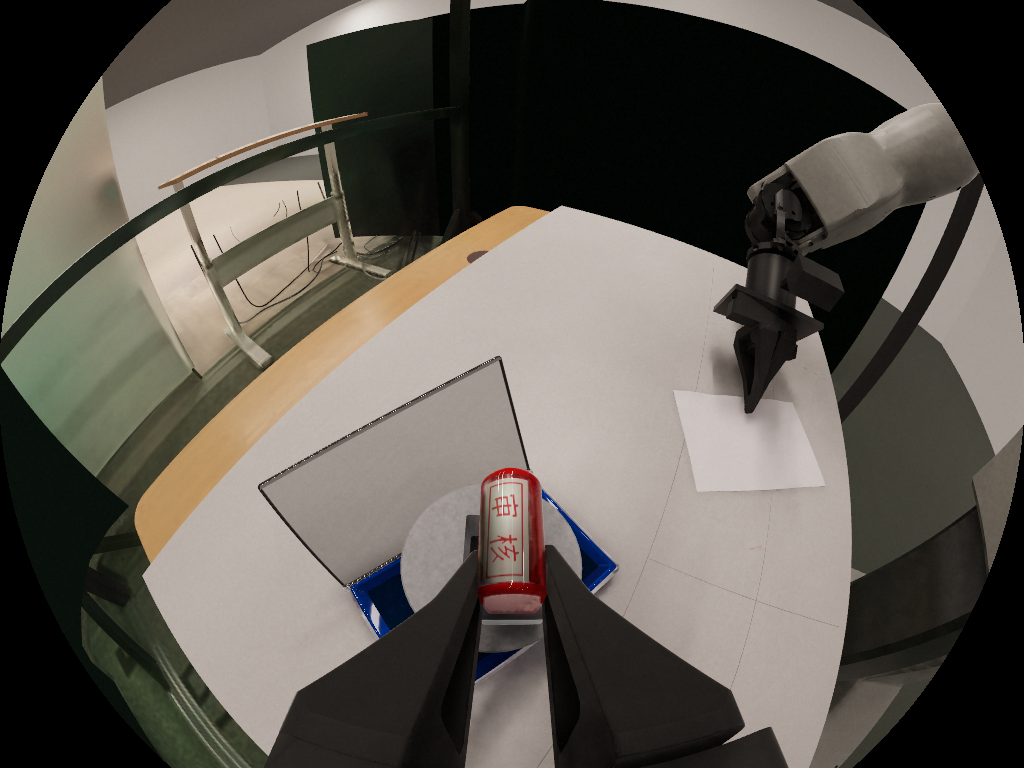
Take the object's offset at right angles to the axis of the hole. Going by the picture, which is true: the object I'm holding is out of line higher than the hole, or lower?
lower

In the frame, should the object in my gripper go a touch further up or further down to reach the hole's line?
up

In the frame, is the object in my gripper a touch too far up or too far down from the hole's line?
down

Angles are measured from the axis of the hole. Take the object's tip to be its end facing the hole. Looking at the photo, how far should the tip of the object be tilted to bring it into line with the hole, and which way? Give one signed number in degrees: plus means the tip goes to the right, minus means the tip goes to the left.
-1.8°

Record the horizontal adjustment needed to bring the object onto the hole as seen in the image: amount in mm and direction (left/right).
9 mm left

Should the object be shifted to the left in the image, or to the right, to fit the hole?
It should be shifted to the left.

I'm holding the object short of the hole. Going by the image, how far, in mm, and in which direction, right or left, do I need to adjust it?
9 mm, left

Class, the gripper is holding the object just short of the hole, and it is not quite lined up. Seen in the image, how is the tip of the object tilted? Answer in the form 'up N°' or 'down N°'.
down 2.2°

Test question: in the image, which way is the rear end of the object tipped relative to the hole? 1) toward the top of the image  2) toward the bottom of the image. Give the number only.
1
